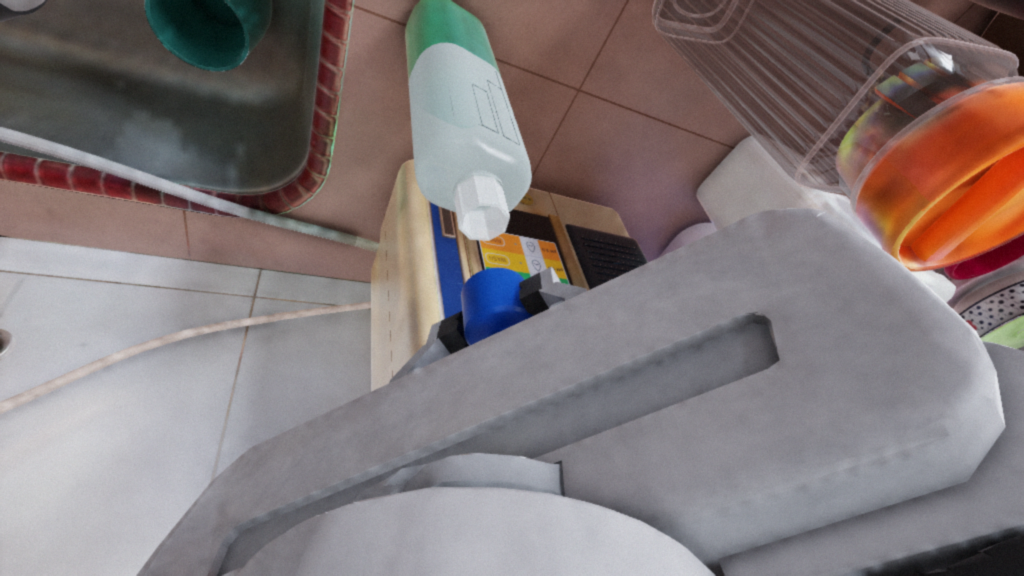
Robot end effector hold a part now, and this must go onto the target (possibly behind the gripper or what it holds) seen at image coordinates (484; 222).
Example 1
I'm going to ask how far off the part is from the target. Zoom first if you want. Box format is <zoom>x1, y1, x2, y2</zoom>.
<zoom>400, 140, 600, 340</zoom>
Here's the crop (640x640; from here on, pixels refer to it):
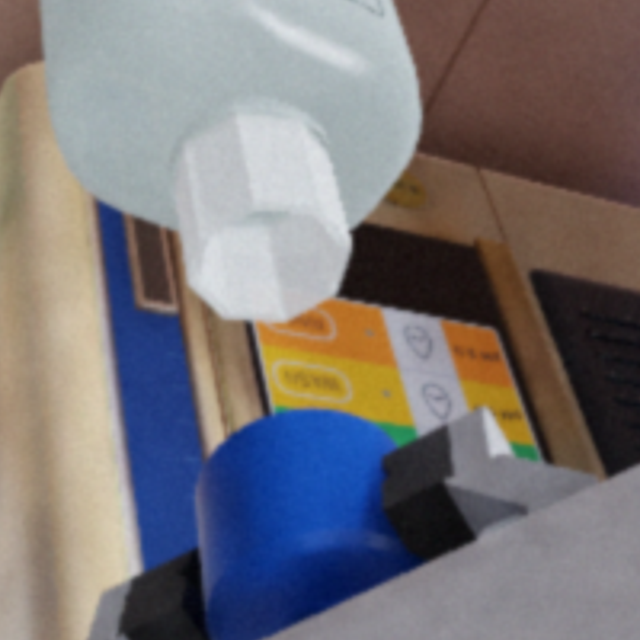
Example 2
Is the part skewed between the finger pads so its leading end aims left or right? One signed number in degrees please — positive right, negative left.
-1
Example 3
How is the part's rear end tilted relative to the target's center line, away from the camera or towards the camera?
towards
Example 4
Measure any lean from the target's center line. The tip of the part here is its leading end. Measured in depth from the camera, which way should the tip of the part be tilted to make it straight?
Toward the camera
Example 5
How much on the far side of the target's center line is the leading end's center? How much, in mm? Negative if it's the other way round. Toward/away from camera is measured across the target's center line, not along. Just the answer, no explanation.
13
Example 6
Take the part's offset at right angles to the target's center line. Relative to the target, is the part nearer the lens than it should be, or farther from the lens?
Farther
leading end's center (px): [302, 488]
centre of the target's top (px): [269, 265]
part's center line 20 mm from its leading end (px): [321, 595]
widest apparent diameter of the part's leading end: 214 px
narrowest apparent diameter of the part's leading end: 157 px
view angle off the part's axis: 43°
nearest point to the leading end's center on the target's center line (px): [303, 425]
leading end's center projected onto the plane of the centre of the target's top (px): [271, 330]
